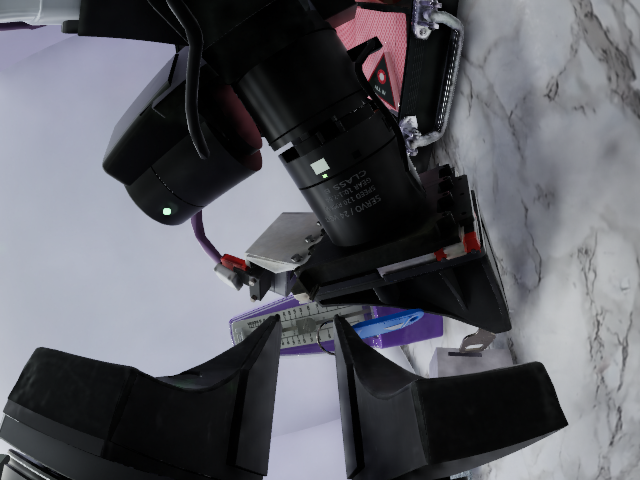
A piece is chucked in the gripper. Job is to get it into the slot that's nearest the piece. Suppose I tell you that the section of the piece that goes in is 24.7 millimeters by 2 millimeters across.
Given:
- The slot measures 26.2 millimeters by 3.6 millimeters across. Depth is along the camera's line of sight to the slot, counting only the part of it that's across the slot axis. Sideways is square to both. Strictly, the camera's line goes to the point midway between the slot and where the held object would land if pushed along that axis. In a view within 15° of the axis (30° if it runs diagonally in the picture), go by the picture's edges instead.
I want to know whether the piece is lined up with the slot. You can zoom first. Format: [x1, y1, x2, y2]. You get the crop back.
[410, 290, 510, 390]
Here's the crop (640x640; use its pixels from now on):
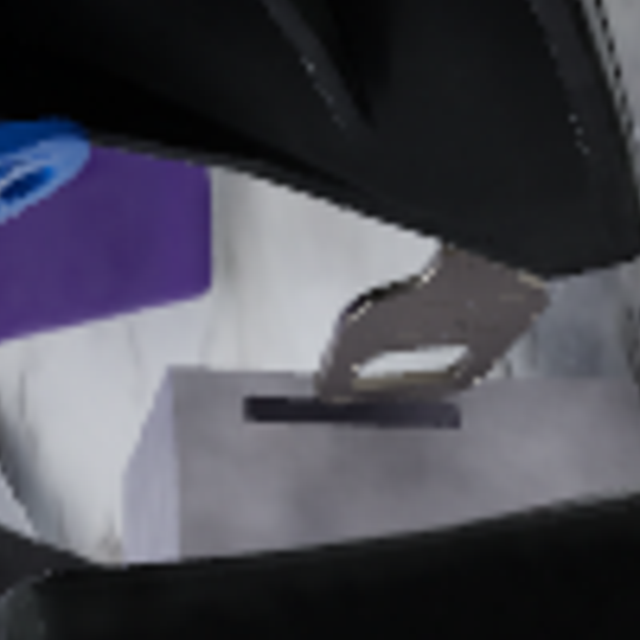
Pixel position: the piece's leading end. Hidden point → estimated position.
[390, 393]
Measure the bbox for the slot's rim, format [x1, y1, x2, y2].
[243, 395, 461, 428]
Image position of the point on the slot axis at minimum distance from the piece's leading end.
[360, 399]
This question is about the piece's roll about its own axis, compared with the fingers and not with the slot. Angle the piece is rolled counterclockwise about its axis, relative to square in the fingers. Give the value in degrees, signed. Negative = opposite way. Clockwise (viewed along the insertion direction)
20
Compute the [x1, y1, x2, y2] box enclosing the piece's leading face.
[307, 379, 469, 408]
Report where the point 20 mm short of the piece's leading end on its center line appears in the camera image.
[463, 285]
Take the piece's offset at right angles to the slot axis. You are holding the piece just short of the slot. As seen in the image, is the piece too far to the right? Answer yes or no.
Yes
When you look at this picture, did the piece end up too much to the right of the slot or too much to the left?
right
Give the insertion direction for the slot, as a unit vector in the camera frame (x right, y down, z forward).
[0.04, 0.82, 0.57]
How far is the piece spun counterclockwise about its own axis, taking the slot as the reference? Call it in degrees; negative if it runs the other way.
11
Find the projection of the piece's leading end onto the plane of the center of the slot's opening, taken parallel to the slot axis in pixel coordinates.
[383, 406]
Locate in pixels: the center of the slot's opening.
[353, 412]
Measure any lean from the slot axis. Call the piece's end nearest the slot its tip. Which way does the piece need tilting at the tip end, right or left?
Right
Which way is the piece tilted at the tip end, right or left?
Left
